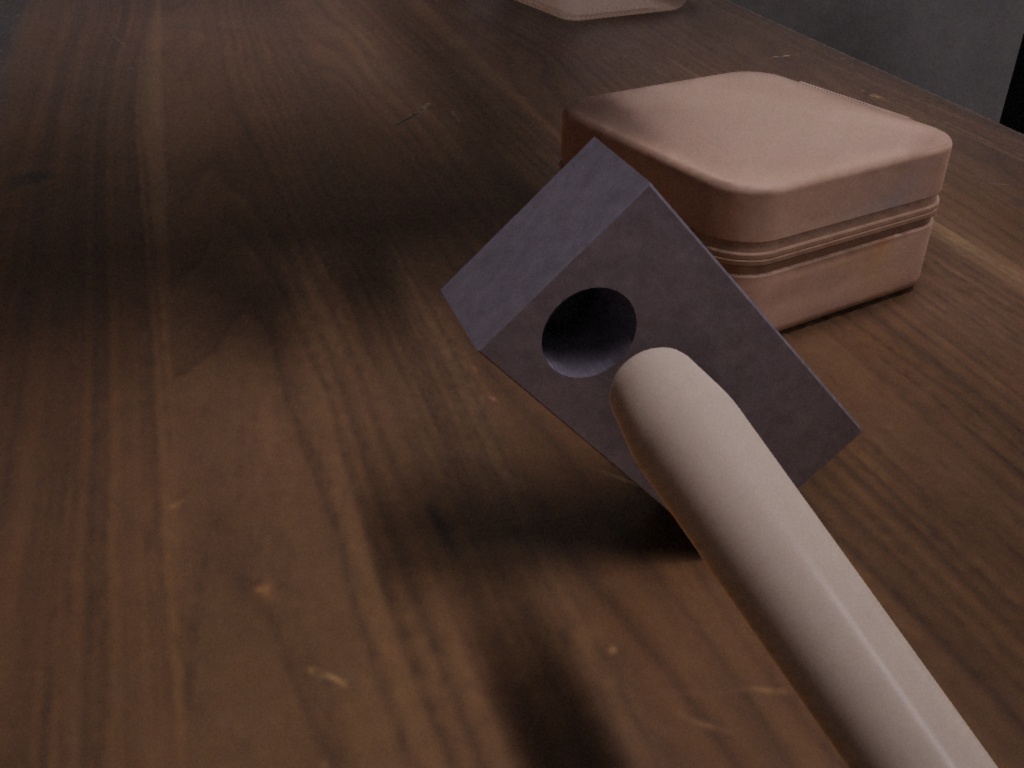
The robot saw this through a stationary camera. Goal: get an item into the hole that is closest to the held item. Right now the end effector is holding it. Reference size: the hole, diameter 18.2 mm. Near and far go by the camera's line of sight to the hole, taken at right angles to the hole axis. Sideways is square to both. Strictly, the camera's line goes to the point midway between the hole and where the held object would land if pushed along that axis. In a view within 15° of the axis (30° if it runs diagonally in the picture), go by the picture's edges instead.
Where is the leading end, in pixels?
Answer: [644, 375]

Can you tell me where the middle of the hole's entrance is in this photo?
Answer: [589, 333]

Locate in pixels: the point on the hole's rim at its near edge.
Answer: [562, 301]

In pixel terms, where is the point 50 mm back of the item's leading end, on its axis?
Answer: [815, 617]

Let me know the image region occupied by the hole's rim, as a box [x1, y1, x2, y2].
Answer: [541, 287, 636, 377]

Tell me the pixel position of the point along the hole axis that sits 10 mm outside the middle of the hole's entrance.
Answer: [611, 360]

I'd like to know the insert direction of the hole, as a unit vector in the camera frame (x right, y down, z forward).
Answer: [-0.32, -0.51, 0.80]

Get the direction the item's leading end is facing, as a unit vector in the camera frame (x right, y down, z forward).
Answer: [-0.33, -0.60, 0.73]

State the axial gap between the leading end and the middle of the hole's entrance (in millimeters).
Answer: 22.6 mm

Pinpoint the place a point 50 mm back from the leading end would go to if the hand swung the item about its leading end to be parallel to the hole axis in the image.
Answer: [820, 584]

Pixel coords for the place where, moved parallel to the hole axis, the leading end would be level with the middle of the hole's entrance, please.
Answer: [591, 312]

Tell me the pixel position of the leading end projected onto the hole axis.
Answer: [642, 398]

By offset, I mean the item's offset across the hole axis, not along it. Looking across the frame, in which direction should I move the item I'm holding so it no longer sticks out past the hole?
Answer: To the left.

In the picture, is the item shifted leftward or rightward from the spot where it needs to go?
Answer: It's shifted rightward.

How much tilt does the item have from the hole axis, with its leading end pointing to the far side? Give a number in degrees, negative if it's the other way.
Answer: -6

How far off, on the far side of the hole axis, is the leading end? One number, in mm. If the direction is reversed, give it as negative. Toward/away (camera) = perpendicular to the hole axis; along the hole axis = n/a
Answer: -3.5
